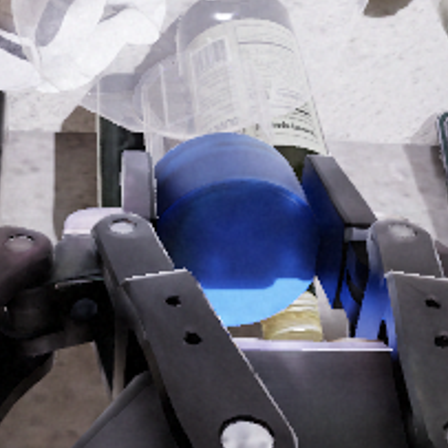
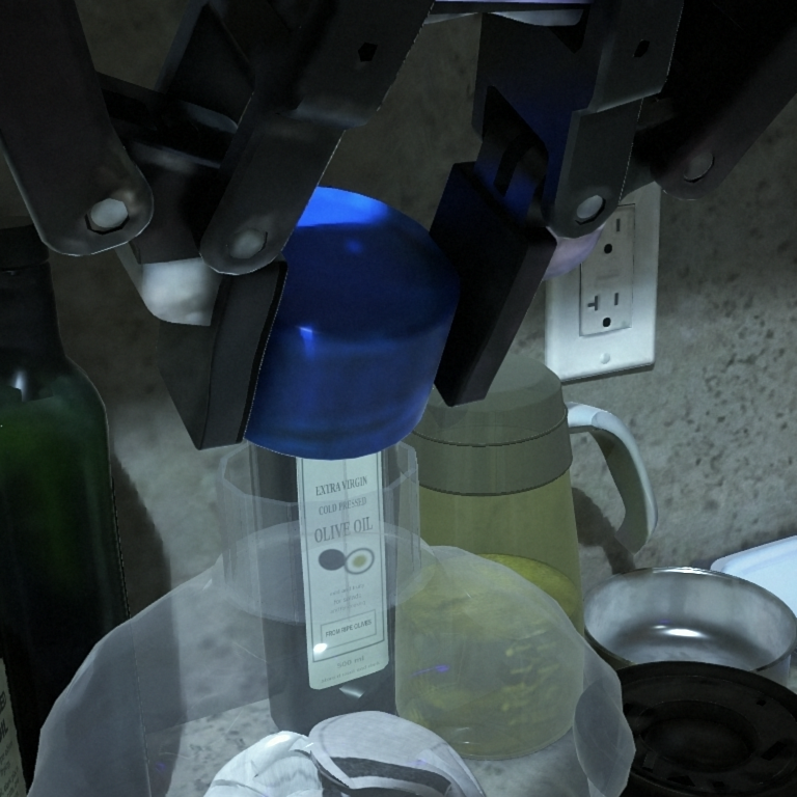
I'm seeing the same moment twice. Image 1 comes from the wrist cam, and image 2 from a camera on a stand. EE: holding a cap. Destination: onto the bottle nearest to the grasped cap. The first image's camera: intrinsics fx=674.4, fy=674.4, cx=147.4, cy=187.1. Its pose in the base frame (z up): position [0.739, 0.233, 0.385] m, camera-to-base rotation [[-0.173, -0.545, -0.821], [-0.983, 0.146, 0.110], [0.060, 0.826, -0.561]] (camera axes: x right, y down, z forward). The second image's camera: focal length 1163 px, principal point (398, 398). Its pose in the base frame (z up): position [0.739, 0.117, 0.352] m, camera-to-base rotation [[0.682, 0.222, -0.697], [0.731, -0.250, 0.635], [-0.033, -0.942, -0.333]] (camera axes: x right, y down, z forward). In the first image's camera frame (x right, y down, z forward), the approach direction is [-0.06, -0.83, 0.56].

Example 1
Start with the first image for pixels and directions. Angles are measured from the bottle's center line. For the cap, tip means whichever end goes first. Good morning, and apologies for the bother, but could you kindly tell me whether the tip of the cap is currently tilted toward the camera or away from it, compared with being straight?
Away
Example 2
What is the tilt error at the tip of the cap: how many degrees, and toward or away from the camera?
26° away from the camera
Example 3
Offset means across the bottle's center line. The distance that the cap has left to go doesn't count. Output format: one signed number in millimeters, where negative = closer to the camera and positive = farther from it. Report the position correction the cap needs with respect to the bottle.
-0.6
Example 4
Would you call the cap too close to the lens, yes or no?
No
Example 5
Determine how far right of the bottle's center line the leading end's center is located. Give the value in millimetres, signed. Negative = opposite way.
+0.4
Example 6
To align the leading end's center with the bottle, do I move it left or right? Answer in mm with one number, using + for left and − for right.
+0.4
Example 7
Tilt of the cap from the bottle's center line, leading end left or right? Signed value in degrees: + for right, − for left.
-3
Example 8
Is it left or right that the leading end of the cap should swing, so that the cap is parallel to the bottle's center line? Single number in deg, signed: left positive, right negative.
-3
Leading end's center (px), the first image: (218, 201)
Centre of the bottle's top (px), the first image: (210, 152)
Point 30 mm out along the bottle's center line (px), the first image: (223, 246)
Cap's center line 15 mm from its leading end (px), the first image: (226, 232)
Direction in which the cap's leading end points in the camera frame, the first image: [-0.04, -0.50, 0.87]
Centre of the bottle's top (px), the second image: (317, 463)
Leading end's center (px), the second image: (308, 377)
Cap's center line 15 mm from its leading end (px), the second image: (323, 310)
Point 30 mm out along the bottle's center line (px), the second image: (307, 300)
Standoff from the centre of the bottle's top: 16.1 mm
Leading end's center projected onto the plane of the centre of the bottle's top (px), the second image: (313, 463)
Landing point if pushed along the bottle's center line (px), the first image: (211, 153)
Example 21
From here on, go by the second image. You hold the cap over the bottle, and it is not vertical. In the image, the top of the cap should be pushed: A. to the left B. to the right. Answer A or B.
A
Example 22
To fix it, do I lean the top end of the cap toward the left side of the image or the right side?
Left side
